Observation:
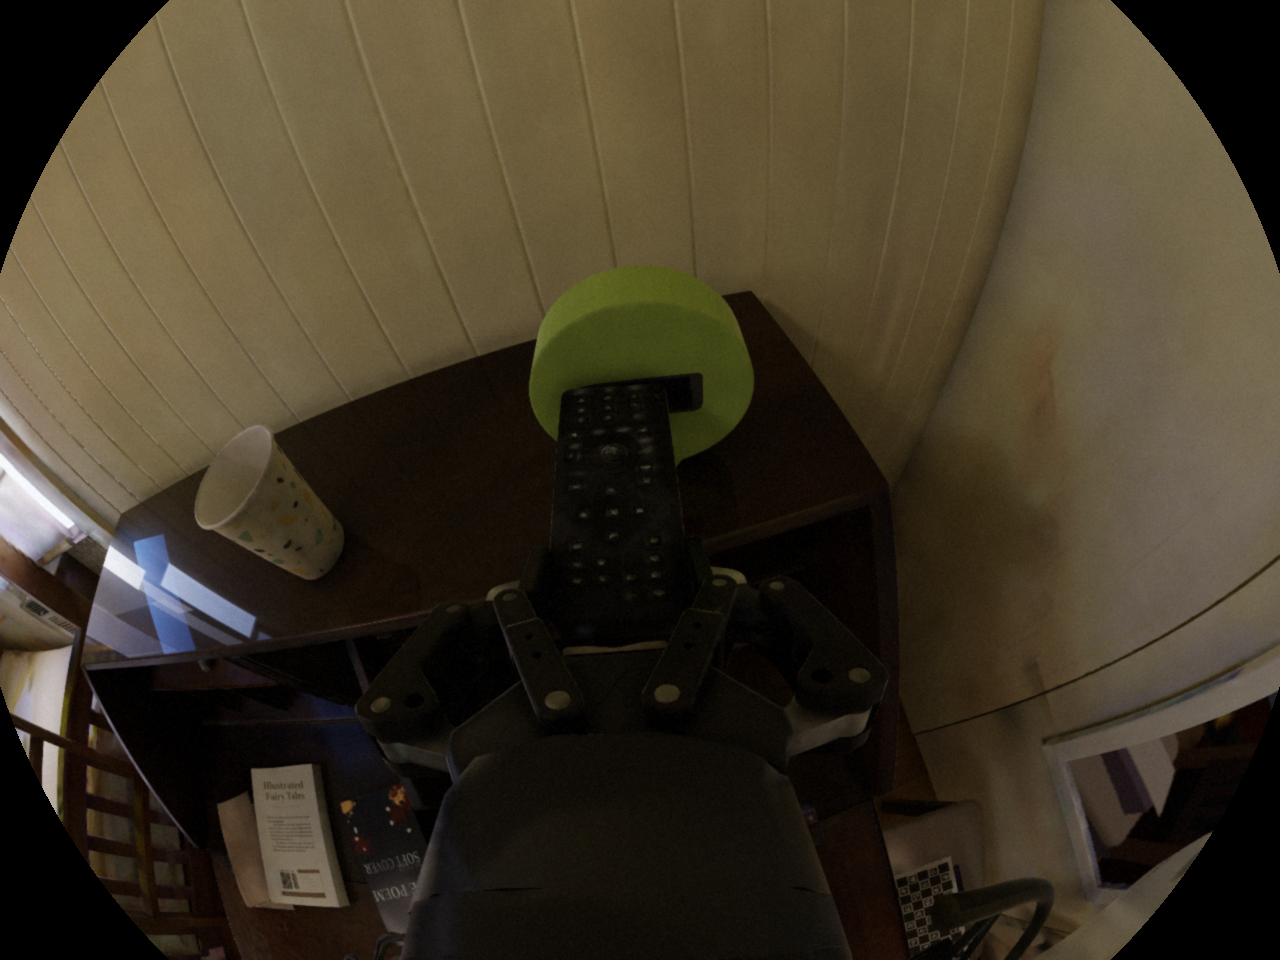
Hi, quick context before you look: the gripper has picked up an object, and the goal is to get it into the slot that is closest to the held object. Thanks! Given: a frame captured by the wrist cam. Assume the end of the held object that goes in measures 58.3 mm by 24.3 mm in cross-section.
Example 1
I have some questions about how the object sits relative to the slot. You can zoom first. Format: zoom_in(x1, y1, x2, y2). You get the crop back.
zoom_in(360, 270, 810, 720)
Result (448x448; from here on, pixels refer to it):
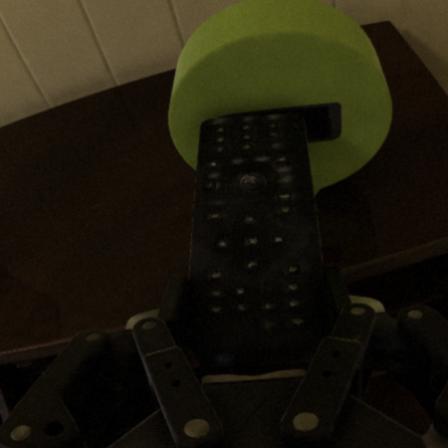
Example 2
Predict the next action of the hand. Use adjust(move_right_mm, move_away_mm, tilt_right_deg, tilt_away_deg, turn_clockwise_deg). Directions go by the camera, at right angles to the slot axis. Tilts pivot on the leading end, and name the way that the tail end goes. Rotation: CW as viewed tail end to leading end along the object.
adjust(16.4, 3.8, 0, 1, -4)
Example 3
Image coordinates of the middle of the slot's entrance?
(281, 127)
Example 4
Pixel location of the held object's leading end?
(253, 129)
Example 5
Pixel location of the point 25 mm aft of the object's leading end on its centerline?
(253, 160)
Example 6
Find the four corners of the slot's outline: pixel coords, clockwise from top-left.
(227, 117), (331, 105), (332, 137), (235, 148)
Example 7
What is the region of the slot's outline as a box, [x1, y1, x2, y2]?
[227, 105, 332, 148]
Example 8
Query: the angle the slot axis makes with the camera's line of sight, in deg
44
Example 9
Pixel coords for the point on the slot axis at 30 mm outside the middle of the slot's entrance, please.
(284, 165)
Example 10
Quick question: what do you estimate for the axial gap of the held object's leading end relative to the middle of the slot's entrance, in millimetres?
4
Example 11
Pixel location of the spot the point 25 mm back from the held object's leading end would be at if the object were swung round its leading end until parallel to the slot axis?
(253, 161)
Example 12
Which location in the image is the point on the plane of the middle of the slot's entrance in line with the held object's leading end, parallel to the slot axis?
(253, 124)
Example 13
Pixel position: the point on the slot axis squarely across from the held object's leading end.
(281, 132)
